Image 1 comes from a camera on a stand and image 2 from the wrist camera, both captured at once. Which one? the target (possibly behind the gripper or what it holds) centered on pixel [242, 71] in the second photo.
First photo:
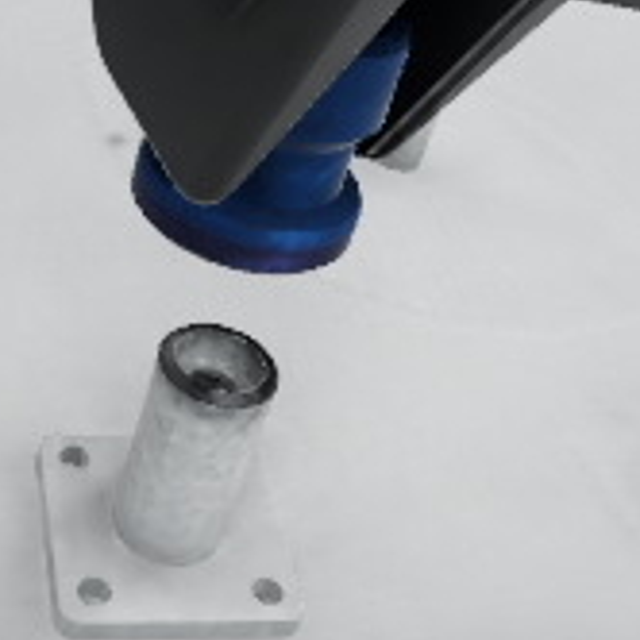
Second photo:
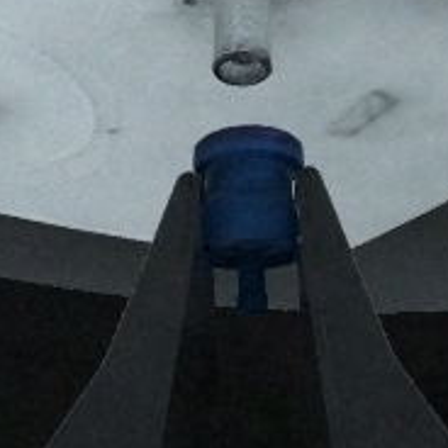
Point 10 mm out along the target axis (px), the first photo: [260, 237]
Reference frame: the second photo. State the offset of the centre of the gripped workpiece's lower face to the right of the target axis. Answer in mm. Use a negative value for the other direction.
1
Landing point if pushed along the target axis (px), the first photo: [197, 347]
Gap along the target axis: 11 mm
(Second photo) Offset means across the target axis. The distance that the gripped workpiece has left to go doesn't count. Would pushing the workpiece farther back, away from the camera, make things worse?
Yes
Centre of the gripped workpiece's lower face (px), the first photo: [240, 210]
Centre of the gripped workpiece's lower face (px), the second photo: [248, 149]
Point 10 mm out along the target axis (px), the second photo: [242, 135]
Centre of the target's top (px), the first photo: [220, 359]
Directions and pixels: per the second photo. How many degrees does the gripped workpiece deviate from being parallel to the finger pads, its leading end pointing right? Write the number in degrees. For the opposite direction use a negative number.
0.0
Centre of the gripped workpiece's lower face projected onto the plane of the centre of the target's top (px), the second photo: [247, 78]
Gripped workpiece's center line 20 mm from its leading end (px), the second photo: [252, 298]
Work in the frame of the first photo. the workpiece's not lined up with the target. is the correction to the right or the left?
to the right
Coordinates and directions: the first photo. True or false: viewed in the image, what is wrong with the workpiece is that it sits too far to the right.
False
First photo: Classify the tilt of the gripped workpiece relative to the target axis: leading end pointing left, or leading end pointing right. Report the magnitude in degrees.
Right, 0.6 deg
